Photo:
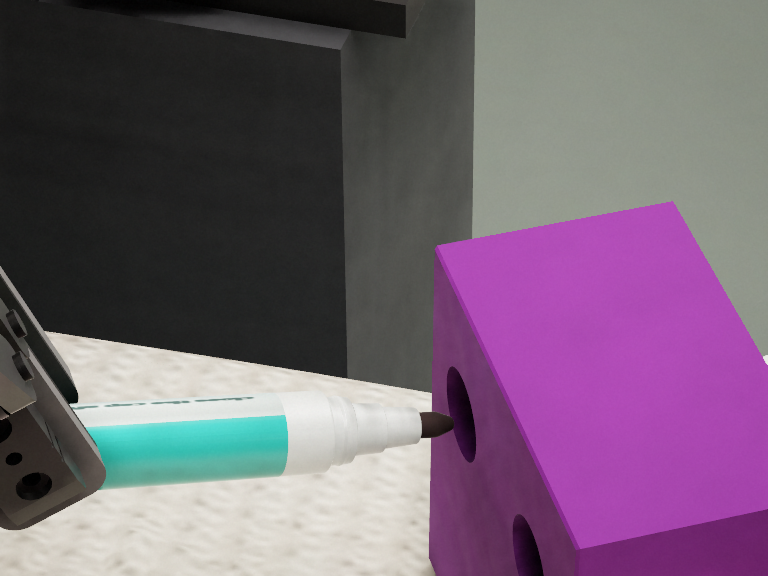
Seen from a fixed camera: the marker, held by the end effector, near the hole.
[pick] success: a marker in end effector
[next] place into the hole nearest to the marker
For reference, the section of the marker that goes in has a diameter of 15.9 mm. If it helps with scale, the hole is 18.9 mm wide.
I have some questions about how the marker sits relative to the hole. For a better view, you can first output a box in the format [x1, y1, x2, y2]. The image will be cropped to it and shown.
[160, 216, 520, 576]
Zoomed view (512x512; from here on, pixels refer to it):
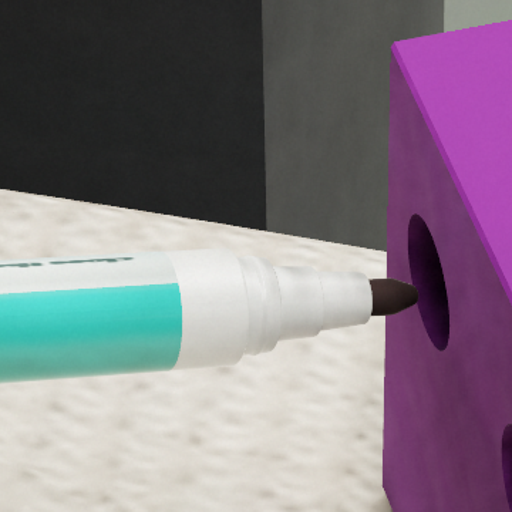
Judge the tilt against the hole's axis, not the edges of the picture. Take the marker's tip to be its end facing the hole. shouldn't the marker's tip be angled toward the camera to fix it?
yes
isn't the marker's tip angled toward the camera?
no
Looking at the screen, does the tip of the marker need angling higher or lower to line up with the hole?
Higher
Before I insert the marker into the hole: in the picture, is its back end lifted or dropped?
Lifted
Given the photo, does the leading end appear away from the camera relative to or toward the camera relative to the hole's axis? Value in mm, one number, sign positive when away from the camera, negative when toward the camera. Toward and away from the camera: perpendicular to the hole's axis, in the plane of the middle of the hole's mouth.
+1.1
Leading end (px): (416, 294)
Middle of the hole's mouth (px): (428, 282)
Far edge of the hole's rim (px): (412, 285)
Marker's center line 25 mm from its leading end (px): (242, 306)
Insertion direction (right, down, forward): [0.96, -0.18, 0.21]
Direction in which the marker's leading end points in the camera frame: [0.94, -0.04, 0.34]
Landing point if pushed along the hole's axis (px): (428, 292)
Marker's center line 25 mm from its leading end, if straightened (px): (238, 330)
